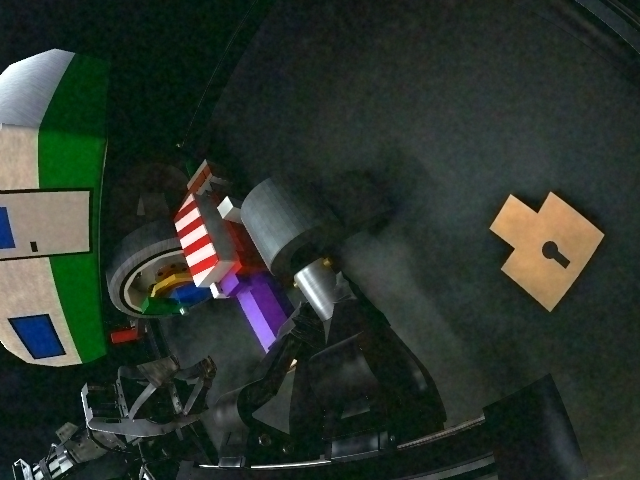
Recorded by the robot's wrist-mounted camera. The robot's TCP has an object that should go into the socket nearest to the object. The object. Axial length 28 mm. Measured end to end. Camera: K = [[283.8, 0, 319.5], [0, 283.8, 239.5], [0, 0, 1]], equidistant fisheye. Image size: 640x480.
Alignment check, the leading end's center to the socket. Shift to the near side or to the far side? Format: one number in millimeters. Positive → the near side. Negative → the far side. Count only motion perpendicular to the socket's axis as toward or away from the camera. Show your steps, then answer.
Leading end at [308, 267], socket at [308, 251]
Gap along the axis ≈ 8.2 mm
Pushed straight in, it lands at [300, 255]
Its miss has a component of 1.6 px to the near side
Scale that way ≈ 0.75 px/mm
Offset = 1.6 / 0.75 = 2.1 mm
Final answer: -2.1
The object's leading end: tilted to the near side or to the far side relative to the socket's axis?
Near side
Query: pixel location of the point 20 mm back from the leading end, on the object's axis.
[329, 298]
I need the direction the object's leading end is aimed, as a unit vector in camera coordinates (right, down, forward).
[-0.55, -0.82, 0.16]
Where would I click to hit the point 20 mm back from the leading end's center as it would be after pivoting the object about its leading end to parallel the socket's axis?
[328, 298]
